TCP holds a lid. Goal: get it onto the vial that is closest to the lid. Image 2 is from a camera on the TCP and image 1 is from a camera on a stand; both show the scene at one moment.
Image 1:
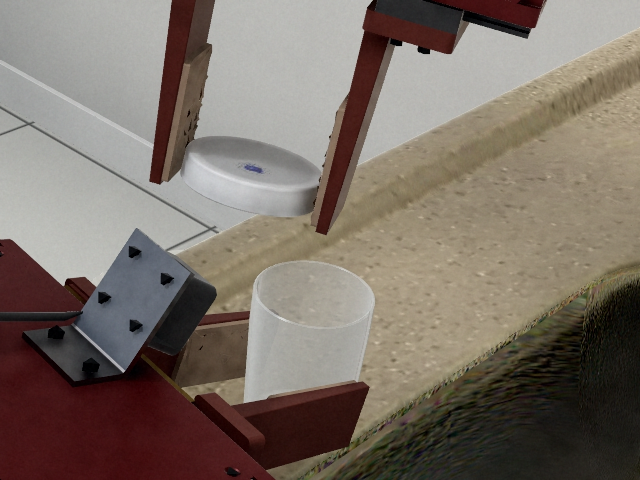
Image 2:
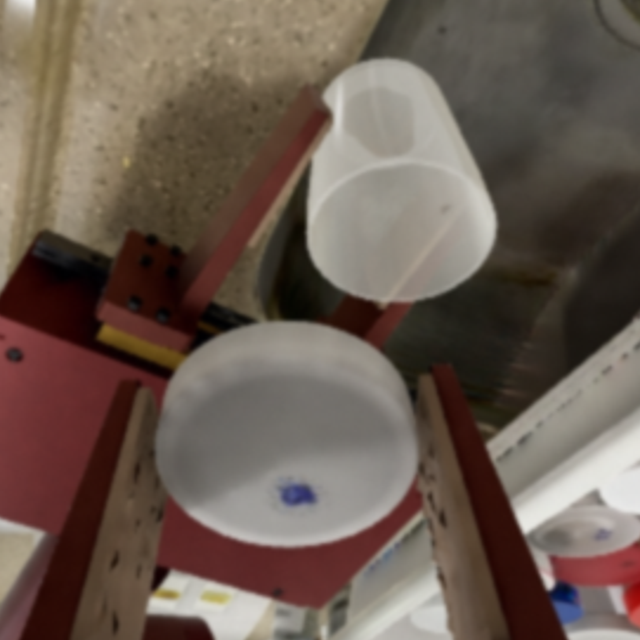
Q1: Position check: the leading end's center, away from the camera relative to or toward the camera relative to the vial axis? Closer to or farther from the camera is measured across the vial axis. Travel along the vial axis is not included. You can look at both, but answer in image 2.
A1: away
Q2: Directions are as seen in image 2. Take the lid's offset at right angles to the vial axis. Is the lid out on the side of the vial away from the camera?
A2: Yes
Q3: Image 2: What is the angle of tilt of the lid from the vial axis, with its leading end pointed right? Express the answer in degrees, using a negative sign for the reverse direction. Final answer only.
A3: -4
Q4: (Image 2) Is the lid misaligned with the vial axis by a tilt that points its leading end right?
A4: no
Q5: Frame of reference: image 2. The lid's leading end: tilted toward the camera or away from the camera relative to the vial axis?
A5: away
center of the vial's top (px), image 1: (314,292)
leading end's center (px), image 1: (249,188)
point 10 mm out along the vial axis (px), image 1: (318,266)
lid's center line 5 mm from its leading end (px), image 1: (253,173)
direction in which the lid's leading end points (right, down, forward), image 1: [-0.24, 0.91, 0.35]
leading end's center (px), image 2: (286,420)
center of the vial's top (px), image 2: (399,238)
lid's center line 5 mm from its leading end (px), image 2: (286,443)
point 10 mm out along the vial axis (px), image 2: (404,271)
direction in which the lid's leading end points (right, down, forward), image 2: [0.02, -0.43, 0.90]
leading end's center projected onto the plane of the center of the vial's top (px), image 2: (294,270)
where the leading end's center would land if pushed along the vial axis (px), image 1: (238,289)
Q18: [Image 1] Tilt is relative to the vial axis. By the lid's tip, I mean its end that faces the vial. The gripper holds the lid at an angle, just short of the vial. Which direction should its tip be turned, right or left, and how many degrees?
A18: Right, 7 degrees
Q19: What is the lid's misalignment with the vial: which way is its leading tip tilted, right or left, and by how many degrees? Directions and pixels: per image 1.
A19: Left, 7 degrees
